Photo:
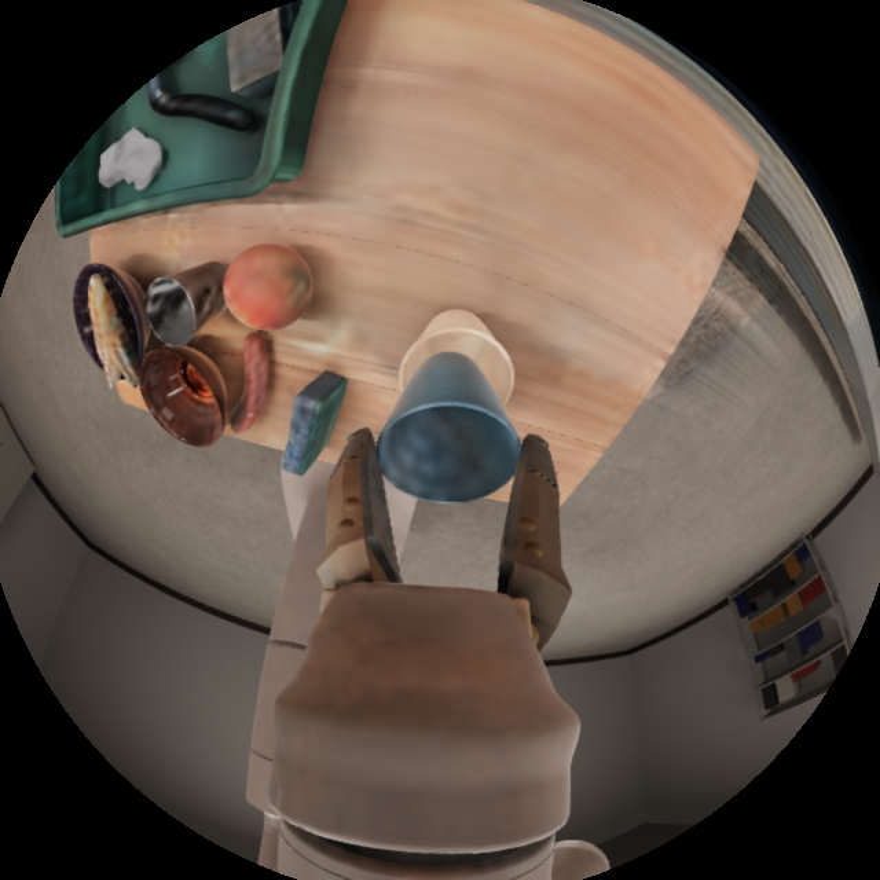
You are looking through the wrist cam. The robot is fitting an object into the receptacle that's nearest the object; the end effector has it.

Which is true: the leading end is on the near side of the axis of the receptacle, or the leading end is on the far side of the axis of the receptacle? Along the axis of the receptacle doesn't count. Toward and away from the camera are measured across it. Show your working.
Leading end at (449, 378), receptacle at (456, 383)
Gap along the axis ≈ 3.0 mm
Pushed straight in, it lands at (449, 377)
Its miss has a component of 6.0 px to the near side
Scale that way ≈ 1.13 px/mm
Offset = 6.0 / 1.13 = 5.3 mm
Answer: near side

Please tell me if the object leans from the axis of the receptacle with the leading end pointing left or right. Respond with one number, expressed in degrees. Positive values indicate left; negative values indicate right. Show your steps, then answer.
Leading end at (449, 378)
50 mm back along its center line: (448, 422)
If it were straight, that would be at (448, 419)
The difference has a component of 0.6 px right
At about 1.61 px/mm, that's 0.6 / 1.61 = 0.4 mm
Its rear end leans asin(0.4 / 50) = 0° that way
Answer: 0

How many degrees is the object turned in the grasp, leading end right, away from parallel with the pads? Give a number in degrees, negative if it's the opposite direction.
0

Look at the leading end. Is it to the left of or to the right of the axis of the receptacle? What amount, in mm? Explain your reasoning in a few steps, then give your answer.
Leading end at (449, 378), receptacle at (456, 383)
Gap along the axis ≈ 3.0 mm
Pushed straight in, it lands at (449, 377)
Its miss has a component of 7.3 px left
Scale that way ≈ 1.32 px/mm
Offset = 7.3 / 1.32 = 5.5 mm
Answer: left, 5.5 mm

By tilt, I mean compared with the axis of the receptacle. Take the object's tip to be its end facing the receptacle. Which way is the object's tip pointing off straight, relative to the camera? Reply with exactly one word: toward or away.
toward

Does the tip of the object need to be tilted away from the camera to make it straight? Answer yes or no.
yes

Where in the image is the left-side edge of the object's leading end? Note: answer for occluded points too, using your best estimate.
(417, 379)

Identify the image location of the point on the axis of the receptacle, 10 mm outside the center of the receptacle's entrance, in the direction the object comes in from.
(456, 390)

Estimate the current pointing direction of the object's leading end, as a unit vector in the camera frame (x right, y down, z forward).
[0.03, -0.69, 0.72]
